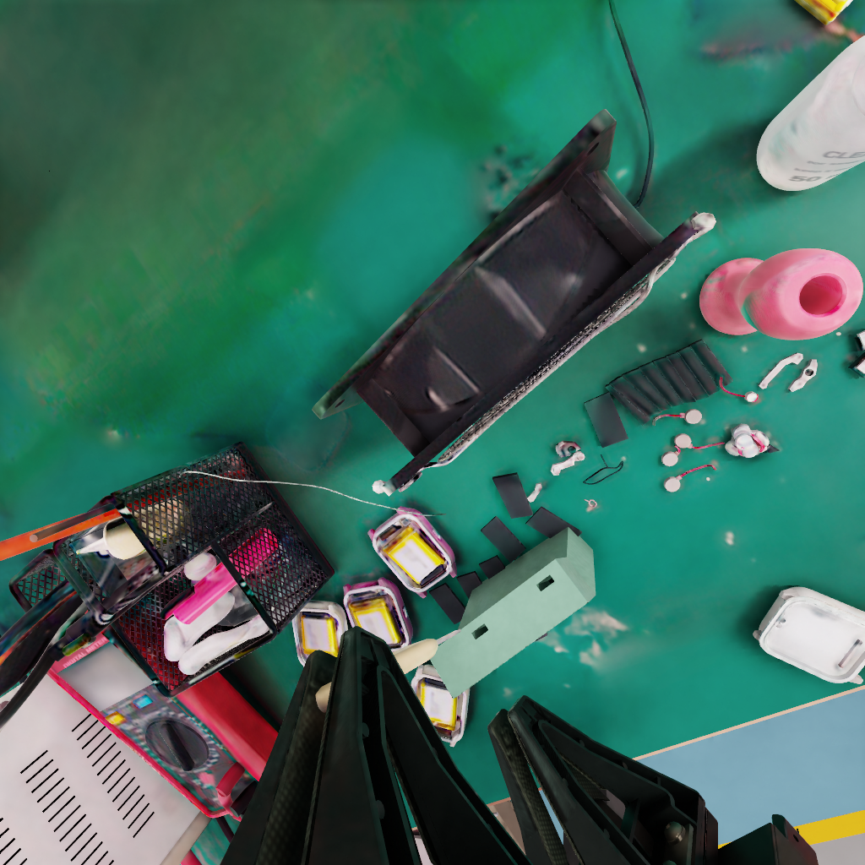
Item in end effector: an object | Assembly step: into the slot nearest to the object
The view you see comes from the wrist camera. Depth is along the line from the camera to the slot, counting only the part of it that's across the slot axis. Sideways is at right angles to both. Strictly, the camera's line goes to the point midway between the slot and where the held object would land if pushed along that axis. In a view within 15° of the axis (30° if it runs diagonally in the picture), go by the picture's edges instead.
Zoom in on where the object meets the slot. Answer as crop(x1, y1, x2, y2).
crop(420, 580, 520, 680)
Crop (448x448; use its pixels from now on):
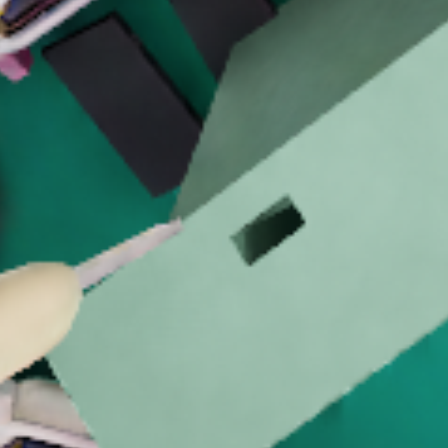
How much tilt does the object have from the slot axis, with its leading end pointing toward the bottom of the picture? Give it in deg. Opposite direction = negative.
-1
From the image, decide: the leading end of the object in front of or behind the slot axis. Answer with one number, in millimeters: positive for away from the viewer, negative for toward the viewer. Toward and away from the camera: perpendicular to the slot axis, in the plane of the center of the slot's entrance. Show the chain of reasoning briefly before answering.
Leading end at (169, 228), slot at (268, 230)
Gap along the axis ≈ 12.9 mm
Pushed straight in, it lands at (213, 208)
Its miss has a component of 40.8 px away from the viewer
Scale that way ≈ 9.87 px/mm
Offset = 40.8 / 9.87 = 4.1 mm
Final answer: +4.1
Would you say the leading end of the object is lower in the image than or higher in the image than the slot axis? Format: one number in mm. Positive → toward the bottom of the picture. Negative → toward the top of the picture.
-3.9
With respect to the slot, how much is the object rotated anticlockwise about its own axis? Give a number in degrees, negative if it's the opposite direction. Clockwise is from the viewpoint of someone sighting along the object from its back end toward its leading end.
-16
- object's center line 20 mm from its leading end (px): (94, 268)
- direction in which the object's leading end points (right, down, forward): [0.35, 0.19, 0.91]
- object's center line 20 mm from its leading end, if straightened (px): (89, 265)
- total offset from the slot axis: 5.7 mm
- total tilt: 2°
